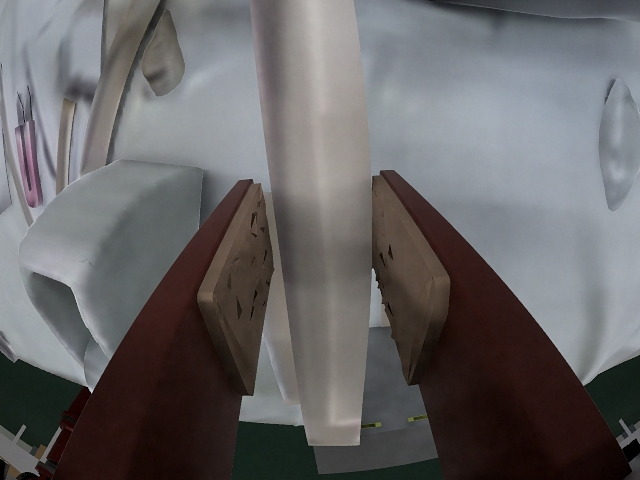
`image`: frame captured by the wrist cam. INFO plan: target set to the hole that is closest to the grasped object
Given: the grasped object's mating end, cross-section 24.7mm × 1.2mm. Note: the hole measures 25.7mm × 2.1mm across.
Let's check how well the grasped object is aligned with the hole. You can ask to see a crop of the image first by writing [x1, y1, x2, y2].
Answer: [250, 290, 440, 480]
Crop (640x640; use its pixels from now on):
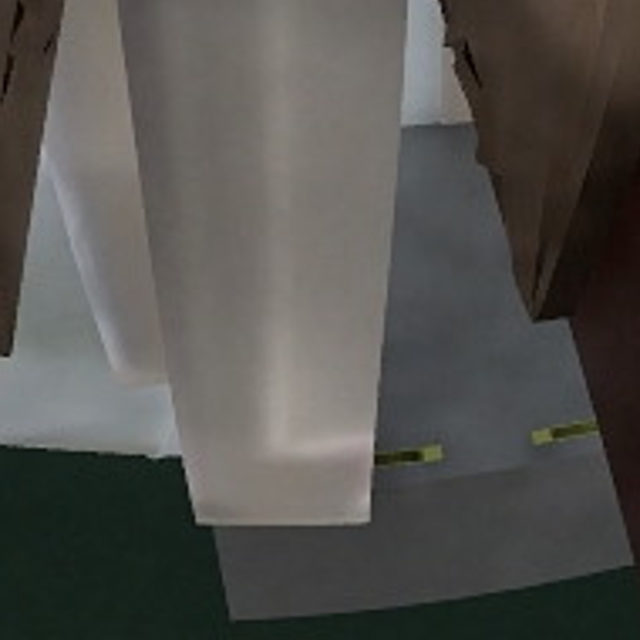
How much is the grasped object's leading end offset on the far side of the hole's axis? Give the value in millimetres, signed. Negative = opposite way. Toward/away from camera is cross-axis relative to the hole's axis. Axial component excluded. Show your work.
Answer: Leading end at (282, 522), hole at (339, 463)
Gap along the axis ≈ 2.5 mm
Pushed straight in, it lands at (283, 529)
Its miss has a component of 64.2 px toward the camera
Scale that way ≈ 5.46 px/mm
Offset = 64.2 / 5.46 = 11.8 mm
Answer: -11.8
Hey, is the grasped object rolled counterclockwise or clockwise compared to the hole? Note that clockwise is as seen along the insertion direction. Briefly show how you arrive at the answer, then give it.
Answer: Across its leading end, its midline runs from (197, 519) to (368, 522)
Matched to the hole, that would run from (196, 527) to (368, 514)
So it's rolled about 6° clockwise
Answer: Clockwise
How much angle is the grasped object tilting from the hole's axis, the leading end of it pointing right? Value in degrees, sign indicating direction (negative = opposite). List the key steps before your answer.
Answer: Leading end at (282, 522)
50 mm back along its center line: (266, 339)
If it were straight, that would be at (268, 320)
The difference has a component of 1.4 px left
At about 9.25 px/mm, that's 1.4 / 9.25 = 0.2 mm
Its tail end leans asin(0.2 / 50) = 0° that way
Answer: 0
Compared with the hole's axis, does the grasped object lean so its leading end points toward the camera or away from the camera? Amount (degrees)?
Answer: Away, 3 degrees
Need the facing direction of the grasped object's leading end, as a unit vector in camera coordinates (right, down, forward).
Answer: [0.07, 0.90, 0.43]
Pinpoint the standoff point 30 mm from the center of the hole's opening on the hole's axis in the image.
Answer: (341, 353)
